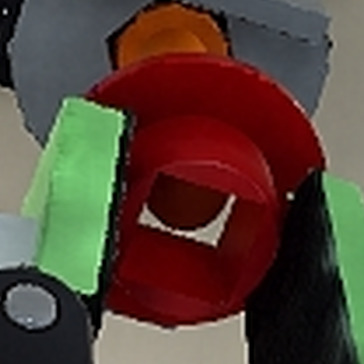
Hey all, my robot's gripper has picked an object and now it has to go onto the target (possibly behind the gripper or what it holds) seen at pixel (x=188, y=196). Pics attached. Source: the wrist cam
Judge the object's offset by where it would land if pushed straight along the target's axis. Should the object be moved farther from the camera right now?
Yes
